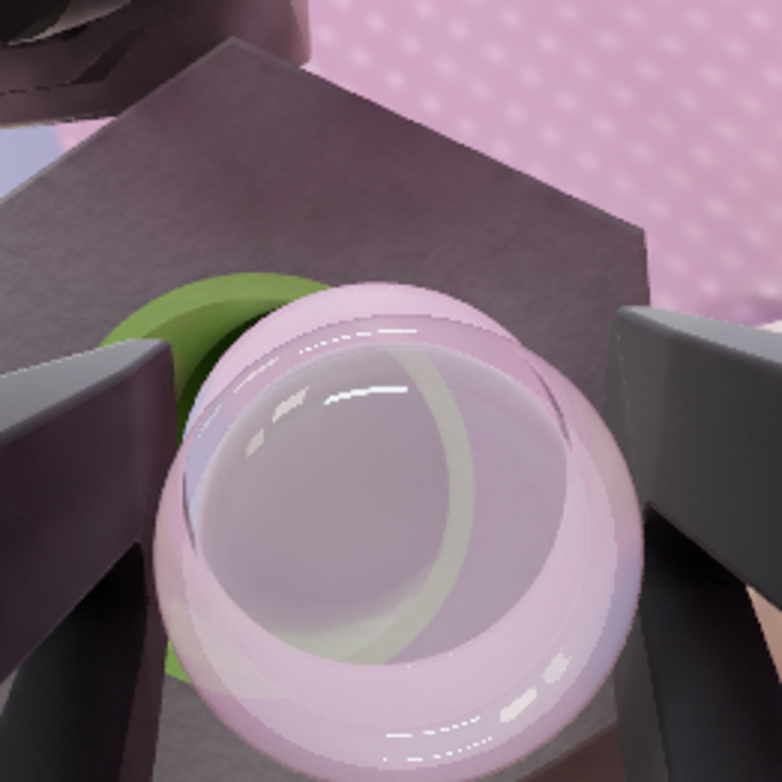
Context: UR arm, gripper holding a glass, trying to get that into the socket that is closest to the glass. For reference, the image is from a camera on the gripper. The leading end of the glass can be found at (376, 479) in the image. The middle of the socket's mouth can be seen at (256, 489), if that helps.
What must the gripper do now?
Tilt the glass's back end 8° left, pivoting on its leading end. Move the glass 11.2 mm left and 1.5 mm toward the bottom of the picture. Then slide it straight in.
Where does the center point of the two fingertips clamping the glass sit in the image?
(388, 424)
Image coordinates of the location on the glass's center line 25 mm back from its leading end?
(382, 506)
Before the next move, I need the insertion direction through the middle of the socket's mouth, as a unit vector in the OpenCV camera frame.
[0.17, 0.16, 0.97]
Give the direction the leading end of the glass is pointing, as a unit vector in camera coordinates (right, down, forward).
[0.02, 0.20, 0.98]
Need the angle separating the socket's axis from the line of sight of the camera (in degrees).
14
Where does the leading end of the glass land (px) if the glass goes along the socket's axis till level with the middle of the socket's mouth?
(382, 474)
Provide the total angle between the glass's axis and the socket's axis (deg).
9
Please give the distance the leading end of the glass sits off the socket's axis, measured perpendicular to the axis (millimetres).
11.3
